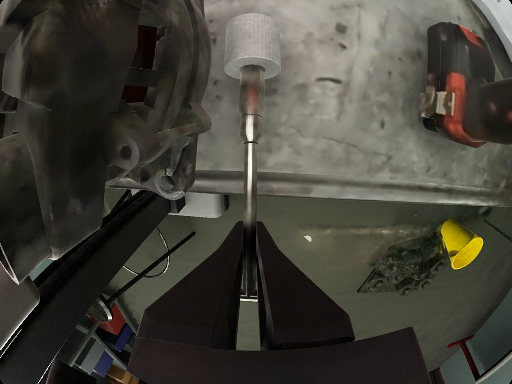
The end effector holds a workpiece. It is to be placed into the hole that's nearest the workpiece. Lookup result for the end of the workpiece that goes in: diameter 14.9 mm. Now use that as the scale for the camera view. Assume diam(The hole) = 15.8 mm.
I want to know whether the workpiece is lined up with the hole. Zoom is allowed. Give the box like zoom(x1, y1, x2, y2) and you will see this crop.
zoom(180, 40, 290, 150)
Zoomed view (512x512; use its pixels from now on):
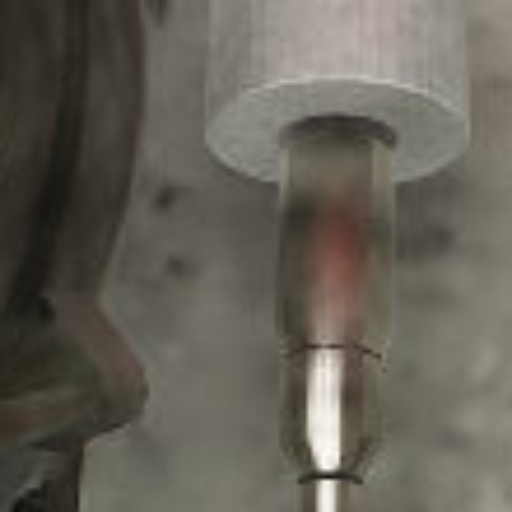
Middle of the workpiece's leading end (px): (337, 156)
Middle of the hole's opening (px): (337, 140)
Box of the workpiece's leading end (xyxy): [280, 126, 393, 184]
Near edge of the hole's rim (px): (337, 113)
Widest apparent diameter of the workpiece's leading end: 113 px
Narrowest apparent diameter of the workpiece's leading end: 58 px
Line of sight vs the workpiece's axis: 57°
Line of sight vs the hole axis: 64°
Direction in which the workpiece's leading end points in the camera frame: [0.01, -1.00, 0.03]
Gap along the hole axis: 1.6 mm
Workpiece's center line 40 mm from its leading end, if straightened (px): (336, 449)
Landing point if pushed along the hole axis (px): (337, 146)
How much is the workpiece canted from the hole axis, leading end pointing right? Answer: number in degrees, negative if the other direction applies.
1
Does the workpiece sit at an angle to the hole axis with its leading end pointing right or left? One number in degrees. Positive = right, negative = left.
1
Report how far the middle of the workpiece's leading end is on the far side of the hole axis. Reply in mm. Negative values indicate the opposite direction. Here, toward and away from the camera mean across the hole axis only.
2.0
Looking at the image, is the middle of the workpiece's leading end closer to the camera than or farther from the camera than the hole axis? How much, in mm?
Farther, 2.0 mm
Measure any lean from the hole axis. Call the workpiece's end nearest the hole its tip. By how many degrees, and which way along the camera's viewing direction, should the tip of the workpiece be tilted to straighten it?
8° toward the camera
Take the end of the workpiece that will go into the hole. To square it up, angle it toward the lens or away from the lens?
Toward the lens
